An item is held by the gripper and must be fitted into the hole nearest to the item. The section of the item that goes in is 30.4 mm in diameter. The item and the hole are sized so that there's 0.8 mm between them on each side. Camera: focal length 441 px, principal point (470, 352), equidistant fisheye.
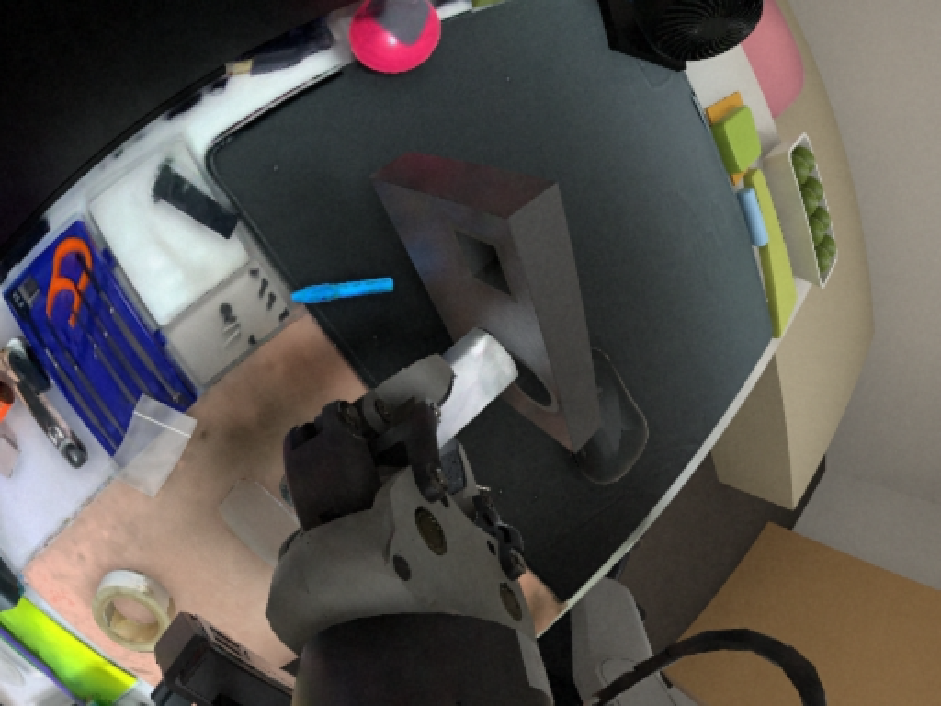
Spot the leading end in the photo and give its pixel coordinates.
(497, 349)

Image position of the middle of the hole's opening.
(526, 381)

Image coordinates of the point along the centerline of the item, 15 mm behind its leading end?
(474, 370)

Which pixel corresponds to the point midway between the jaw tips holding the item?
(416, 414)

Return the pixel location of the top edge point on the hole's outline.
(503, 356)

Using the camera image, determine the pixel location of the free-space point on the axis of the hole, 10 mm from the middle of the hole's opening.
(511, 395)

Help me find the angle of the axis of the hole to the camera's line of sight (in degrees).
72

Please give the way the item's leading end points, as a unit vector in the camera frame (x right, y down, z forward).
[0.73, -0.64, 0.26]

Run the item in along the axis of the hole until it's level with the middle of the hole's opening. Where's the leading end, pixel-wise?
(498, 349)

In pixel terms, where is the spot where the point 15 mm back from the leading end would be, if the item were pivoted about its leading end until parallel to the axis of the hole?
(474, 370)
